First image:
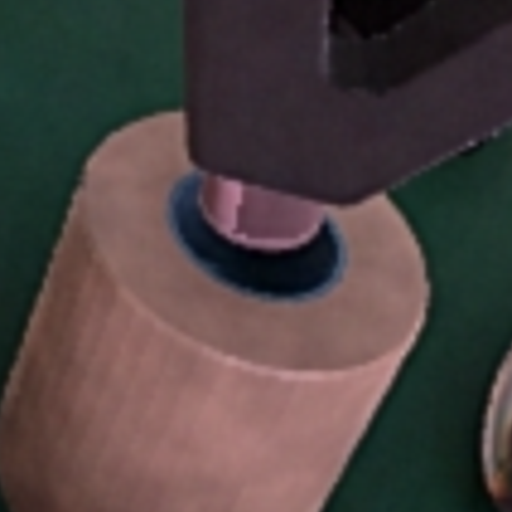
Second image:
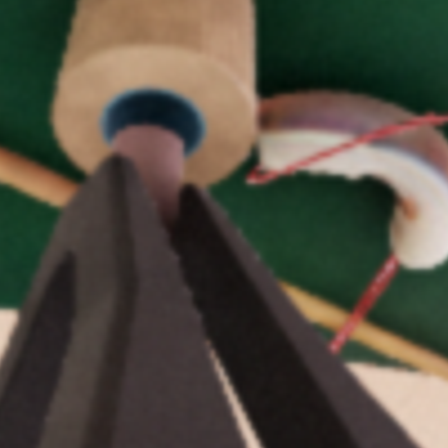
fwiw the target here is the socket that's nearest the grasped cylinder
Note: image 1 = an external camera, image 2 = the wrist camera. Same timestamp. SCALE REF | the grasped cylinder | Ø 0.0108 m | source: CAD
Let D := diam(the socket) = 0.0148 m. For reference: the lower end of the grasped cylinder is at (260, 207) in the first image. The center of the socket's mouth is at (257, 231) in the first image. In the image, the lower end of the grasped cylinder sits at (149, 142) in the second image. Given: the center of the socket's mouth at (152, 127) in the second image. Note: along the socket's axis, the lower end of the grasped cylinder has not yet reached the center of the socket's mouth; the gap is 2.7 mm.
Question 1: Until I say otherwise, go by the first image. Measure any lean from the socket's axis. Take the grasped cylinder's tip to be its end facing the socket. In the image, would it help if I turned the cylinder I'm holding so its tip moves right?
No

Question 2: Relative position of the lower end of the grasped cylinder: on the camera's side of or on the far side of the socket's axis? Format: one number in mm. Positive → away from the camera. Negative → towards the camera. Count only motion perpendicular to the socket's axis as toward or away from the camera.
-0.3
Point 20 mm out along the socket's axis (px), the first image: (337, 51)
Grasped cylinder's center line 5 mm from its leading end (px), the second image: (145, 170)
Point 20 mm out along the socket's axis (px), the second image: (141, 229)
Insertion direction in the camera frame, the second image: [0.11, -0.71, 0.70]
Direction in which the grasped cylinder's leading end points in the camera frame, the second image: [0.15, -0.82, 0.55]
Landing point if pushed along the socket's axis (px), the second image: (150, 130)
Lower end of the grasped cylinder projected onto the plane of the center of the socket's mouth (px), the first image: (250, 230)
